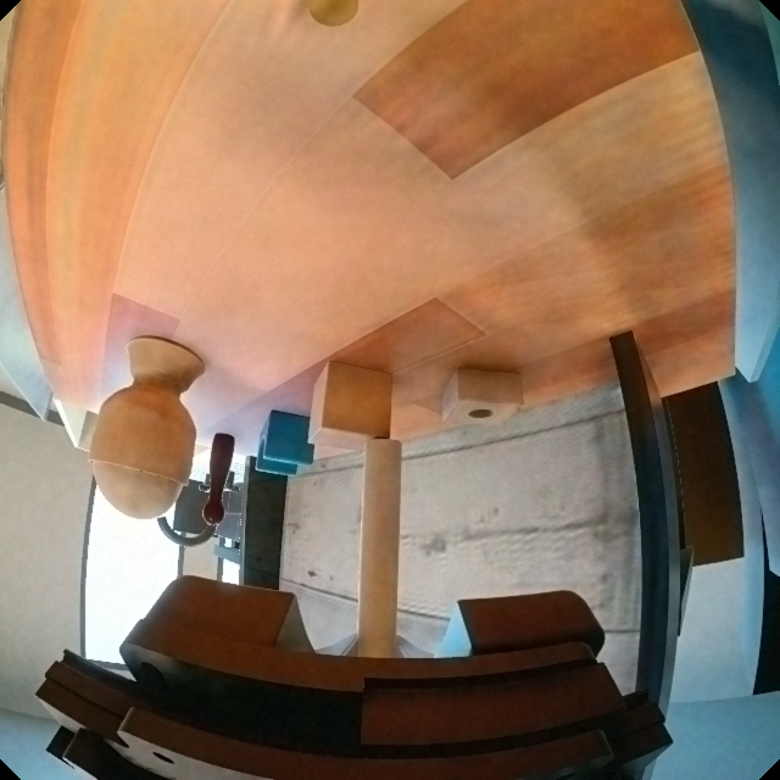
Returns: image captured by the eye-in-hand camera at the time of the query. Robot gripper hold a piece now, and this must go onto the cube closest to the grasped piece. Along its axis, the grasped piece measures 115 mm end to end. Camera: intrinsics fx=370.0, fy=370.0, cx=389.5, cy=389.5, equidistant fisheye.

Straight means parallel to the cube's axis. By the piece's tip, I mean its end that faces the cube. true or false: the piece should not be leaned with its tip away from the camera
false

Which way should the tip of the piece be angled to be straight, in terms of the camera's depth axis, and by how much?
Away from the camera, 4°

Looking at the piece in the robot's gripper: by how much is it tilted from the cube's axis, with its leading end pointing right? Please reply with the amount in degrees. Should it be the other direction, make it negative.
-1

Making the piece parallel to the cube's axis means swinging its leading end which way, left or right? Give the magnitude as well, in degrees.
right, 1°
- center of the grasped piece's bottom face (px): [383, 442]
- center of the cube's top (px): [346, 441]
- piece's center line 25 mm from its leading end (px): [381, 502]
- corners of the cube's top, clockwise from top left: [321, 427], [390, 438], [367, 452], [307, 443]
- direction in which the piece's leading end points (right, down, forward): [0.02, -0.94, 0.34]
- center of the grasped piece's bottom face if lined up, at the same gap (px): [346, 443]
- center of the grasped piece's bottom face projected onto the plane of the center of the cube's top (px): [383, 440]
